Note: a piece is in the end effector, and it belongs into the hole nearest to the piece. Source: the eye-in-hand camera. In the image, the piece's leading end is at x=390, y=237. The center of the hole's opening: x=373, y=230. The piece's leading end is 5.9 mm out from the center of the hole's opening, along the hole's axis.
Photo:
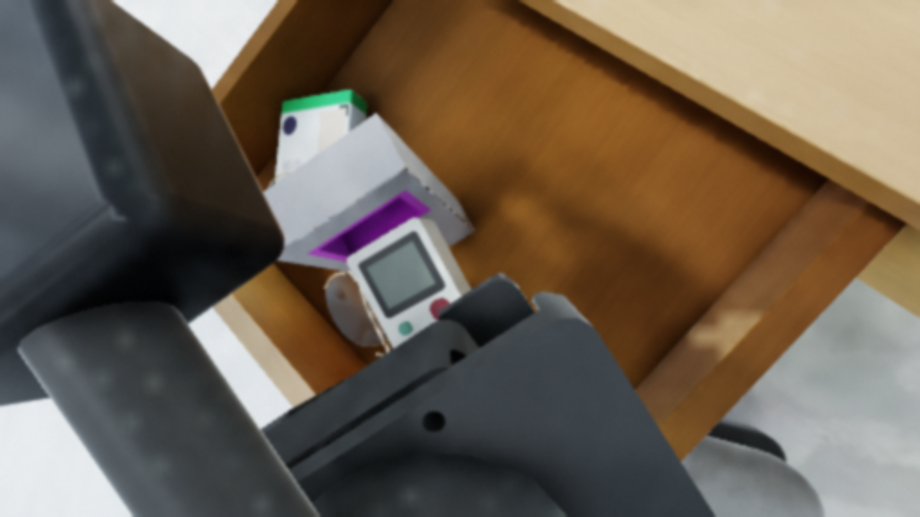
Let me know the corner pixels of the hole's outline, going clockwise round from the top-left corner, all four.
x=317, y=250, x=399, y=197, x=422, y=212, x=351, y=257

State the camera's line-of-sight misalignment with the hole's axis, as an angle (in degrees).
67

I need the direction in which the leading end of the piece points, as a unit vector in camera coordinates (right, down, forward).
[-0.48, -0.88, 0.03]

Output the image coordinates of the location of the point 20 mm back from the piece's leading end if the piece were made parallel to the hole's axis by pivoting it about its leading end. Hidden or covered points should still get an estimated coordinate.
x=408, y=273

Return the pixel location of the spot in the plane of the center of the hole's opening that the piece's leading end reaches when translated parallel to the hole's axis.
x=385, y=226

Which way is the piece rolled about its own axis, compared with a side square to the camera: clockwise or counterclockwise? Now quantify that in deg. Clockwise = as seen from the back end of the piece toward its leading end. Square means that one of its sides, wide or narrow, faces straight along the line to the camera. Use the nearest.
20° counterclockwise

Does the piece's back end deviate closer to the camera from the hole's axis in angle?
No

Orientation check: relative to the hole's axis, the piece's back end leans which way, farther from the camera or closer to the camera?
Farther

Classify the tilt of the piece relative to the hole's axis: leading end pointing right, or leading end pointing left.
Left

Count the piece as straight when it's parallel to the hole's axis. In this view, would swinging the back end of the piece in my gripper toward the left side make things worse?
No

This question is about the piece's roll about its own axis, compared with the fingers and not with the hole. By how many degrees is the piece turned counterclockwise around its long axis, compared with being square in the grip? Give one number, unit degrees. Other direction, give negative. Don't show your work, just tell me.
6
